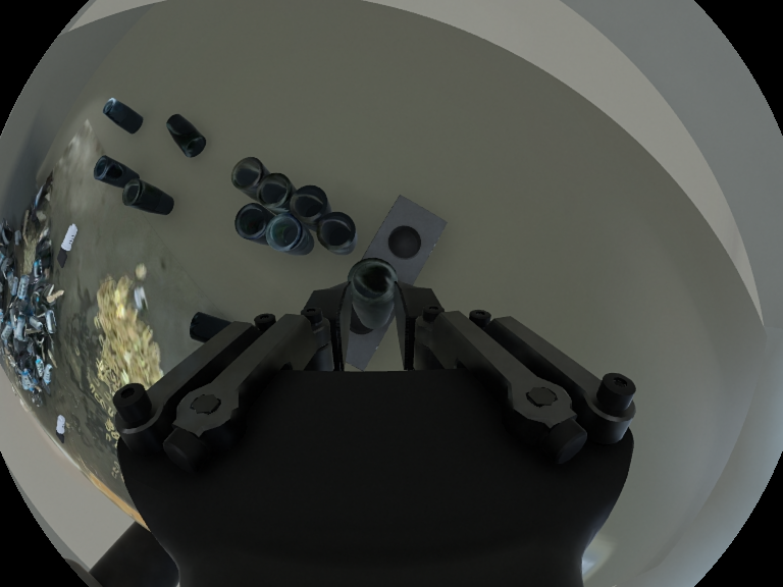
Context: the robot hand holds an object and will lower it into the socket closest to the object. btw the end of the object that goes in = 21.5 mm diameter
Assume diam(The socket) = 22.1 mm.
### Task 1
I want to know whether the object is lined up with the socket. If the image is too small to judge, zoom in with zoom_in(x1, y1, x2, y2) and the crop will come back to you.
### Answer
zoom_in(330, 260, 460, 390)
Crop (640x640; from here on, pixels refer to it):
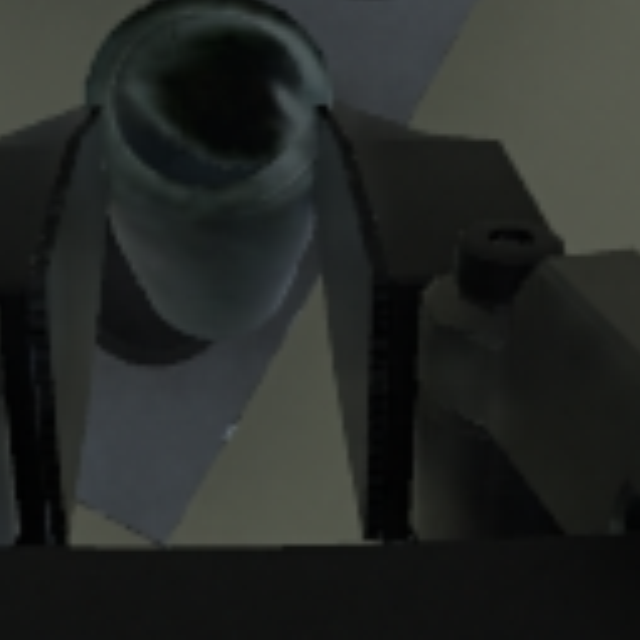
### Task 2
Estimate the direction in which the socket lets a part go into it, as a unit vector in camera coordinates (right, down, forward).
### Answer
[-0.07, -0.03, 1.00]
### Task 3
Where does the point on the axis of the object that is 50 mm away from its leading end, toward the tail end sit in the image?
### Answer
(208, 105)
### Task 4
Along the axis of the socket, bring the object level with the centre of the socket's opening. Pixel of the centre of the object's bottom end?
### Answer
(215, 264)
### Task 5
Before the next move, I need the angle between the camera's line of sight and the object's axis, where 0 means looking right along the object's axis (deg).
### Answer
19 degrees
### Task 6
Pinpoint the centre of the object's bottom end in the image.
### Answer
(216, 270)
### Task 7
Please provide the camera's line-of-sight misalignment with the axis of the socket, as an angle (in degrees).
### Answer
7 degrees
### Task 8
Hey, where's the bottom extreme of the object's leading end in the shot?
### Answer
(216, 341)
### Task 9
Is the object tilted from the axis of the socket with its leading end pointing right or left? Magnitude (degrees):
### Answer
Right, 1 degree
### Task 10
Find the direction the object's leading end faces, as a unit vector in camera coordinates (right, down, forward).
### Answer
[-0.04, 0.39, 0.92]
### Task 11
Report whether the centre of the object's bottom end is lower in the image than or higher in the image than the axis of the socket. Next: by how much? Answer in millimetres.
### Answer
Higher, 2.8 mm
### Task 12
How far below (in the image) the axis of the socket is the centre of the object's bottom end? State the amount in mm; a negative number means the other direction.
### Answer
-2.8
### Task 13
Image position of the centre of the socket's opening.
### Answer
(153, 285)
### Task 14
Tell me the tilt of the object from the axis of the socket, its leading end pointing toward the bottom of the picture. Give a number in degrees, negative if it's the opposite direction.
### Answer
+24
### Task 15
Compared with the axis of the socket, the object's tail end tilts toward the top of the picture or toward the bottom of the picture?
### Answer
Up
